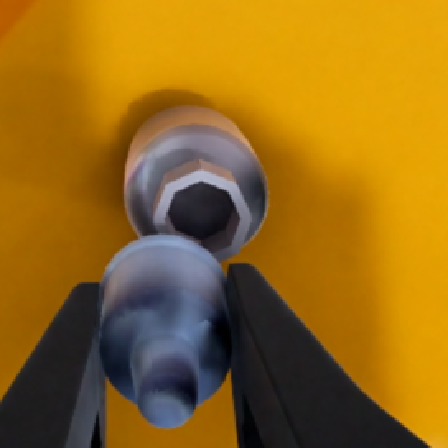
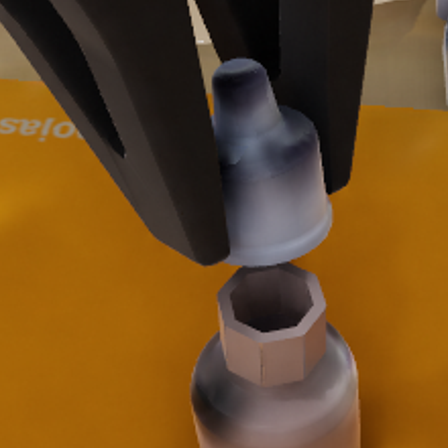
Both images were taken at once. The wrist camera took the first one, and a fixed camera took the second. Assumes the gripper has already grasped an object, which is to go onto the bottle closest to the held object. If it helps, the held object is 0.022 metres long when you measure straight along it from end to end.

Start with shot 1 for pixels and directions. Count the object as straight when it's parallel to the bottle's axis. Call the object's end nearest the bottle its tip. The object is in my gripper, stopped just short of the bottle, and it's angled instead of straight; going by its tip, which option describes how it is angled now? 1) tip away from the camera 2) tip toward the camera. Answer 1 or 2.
2

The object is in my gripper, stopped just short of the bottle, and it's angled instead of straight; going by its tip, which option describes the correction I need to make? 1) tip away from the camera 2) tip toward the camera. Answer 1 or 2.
1

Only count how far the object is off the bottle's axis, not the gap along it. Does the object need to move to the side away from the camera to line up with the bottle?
No

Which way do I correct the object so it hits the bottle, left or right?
right
